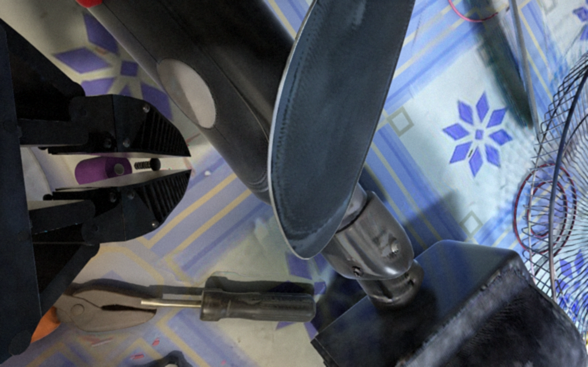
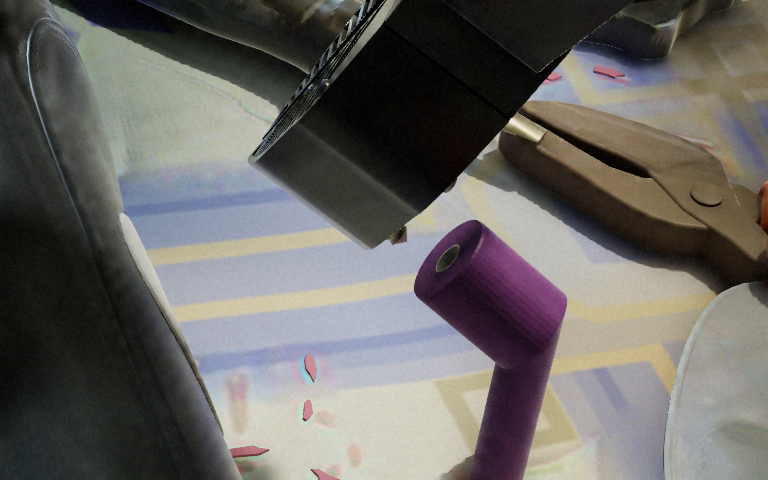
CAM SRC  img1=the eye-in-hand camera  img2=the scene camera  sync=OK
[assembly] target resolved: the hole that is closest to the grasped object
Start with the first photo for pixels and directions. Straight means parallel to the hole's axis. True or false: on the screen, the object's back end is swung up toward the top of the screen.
False
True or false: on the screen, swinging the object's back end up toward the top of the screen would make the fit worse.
False
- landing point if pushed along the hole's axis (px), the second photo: [437, 266]
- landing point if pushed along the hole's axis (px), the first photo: [123, 168]
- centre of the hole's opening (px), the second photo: [447, 258]
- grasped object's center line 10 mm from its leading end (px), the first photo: [149, 164]
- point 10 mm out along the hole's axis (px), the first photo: [132, 166]
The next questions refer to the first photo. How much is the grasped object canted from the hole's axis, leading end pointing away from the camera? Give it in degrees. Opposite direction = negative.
-6
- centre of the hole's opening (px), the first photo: [119, 169]
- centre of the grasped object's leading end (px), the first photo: [133, 166]
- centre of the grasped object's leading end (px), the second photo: [407, 241]
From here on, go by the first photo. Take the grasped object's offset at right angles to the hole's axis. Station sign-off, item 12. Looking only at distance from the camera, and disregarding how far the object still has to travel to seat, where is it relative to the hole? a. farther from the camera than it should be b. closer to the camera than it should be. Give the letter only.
a
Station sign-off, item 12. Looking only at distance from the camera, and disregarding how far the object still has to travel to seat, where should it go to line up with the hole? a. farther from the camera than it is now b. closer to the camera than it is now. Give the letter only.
b
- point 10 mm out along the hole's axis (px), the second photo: [410, 227]
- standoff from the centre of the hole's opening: 8.1 mm
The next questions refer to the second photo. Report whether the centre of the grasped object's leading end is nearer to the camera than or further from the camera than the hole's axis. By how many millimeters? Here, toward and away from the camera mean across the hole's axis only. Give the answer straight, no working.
1.4 mm further
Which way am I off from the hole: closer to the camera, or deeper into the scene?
Deeper into the scene.
